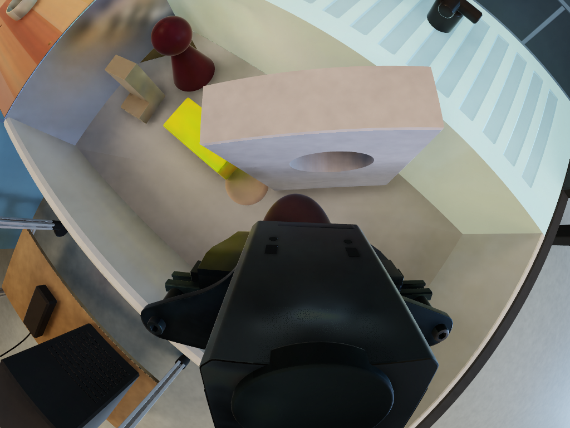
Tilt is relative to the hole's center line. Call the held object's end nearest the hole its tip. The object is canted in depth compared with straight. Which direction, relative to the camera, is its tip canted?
Away from the camera

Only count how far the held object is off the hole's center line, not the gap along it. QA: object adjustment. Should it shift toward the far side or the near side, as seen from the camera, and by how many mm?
Near side, 11 mm

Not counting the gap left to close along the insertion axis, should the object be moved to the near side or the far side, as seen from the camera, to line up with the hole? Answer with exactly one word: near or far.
near

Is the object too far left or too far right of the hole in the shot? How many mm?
Left, 19 mm

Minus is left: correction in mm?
19 mm

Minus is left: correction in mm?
19 mm
